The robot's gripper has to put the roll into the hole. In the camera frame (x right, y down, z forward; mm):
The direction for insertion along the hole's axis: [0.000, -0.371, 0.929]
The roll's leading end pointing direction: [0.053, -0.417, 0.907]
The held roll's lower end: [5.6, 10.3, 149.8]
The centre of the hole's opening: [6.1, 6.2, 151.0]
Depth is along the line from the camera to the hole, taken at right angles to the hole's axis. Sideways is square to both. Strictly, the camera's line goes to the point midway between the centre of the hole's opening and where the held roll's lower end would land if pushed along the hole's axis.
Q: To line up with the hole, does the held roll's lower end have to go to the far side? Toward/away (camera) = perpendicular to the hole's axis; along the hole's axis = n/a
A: No

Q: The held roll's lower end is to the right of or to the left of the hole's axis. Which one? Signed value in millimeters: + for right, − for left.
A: -1

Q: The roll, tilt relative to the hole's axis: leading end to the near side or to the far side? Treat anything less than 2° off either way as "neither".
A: Near side

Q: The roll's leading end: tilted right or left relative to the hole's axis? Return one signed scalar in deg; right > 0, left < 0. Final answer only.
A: 3
